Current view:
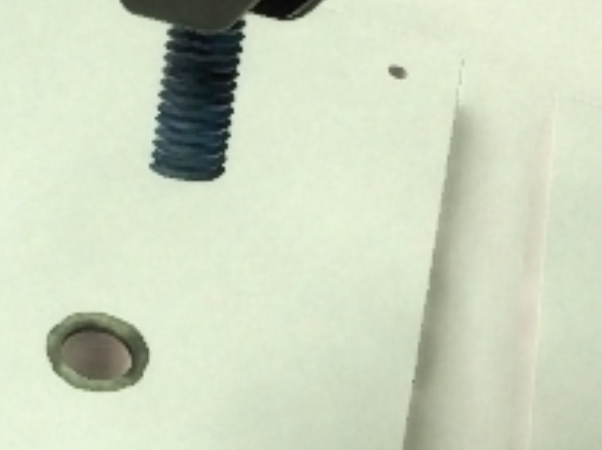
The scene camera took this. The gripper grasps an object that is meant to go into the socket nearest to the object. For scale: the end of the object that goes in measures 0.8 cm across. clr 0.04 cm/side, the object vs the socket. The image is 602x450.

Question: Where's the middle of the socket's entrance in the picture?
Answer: (97, 352)
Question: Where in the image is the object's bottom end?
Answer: (186, 170)
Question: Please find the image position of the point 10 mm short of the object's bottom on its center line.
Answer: (199, 78)
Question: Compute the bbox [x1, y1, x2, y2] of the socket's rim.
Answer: [61, 325, 132, 380]
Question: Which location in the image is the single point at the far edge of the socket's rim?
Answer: (104, 326)
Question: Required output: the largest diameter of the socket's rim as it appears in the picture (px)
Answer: 73
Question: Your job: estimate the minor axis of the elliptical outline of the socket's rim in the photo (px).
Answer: 54
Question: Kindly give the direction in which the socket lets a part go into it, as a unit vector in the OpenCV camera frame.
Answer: [-0.22, 0.63, 0.74]
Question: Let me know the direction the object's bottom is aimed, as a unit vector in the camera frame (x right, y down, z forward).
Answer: [-0.14, 0.90, 0.41]
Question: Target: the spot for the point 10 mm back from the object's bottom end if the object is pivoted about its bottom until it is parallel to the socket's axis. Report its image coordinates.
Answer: (207, 97)
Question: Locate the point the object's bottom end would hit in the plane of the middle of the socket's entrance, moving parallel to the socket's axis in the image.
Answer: (132, 366)
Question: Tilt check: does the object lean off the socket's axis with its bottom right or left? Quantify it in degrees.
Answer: 7° right
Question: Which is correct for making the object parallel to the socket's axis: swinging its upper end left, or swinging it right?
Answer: right
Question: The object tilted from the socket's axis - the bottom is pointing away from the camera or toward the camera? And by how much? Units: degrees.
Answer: 24° toward
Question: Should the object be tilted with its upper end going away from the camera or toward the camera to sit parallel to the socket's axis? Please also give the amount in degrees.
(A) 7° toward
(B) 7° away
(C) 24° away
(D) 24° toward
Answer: D
